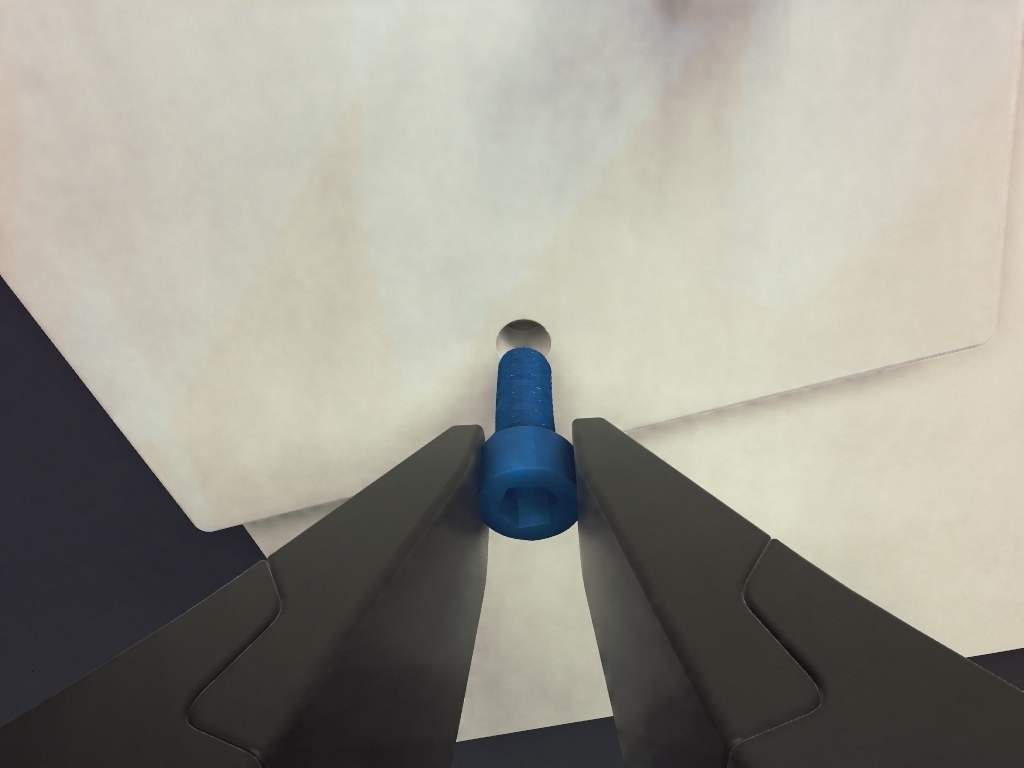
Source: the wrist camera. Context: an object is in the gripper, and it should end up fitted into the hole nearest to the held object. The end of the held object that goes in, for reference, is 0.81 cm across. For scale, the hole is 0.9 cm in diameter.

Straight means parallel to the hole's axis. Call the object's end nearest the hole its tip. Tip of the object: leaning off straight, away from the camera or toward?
Toward

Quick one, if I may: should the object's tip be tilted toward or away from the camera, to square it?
Away

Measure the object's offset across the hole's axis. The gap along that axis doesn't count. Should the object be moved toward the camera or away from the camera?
away from the camera
